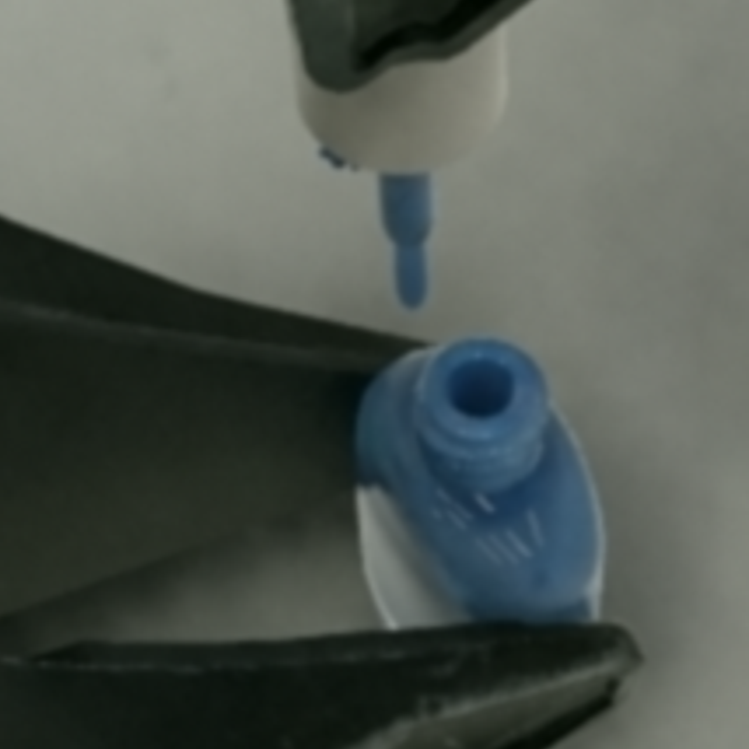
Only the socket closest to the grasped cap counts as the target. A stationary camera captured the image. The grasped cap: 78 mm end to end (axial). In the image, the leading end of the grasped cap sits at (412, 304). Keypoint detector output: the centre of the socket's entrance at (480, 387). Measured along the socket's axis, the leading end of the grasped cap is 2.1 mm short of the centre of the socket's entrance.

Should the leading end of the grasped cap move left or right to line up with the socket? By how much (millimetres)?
Right, 6.2 mm

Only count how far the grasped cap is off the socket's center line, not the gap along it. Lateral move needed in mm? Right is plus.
6.2 mm

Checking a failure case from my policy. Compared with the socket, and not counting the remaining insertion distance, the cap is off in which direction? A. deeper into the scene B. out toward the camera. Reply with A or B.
A

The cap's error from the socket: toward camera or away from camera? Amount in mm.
Away from camera, 7.7 mm.

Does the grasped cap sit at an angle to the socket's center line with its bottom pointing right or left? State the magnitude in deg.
0°
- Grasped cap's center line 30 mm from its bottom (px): (402, 119)
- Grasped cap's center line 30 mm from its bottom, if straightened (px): (405, 116)
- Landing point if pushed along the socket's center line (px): (412, 316)
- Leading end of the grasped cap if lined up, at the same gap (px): (480, 376)
